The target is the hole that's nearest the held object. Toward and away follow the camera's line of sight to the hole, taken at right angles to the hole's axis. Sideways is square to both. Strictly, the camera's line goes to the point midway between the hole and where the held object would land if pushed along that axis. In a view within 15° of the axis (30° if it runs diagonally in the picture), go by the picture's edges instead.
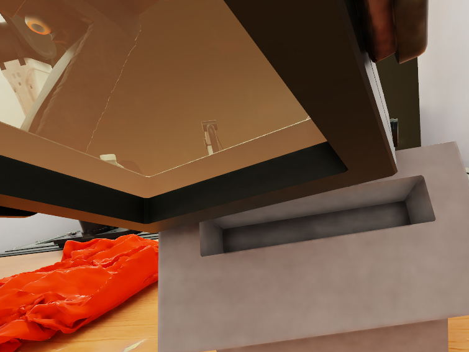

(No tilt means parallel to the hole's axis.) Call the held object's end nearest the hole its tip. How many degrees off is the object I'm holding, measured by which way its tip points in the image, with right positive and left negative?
21°
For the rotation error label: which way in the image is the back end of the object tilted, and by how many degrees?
Left, 21°
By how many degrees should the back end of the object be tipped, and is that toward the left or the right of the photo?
21°, toward the right.
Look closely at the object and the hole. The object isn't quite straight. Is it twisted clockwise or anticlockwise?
clockwise
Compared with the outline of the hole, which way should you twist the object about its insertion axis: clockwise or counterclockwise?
Twist it counterclockwise.
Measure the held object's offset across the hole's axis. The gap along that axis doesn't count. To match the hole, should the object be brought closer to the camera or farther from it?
Closer
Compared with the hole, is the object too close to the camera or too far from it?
Too far
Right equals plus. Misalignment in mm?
-13 mm
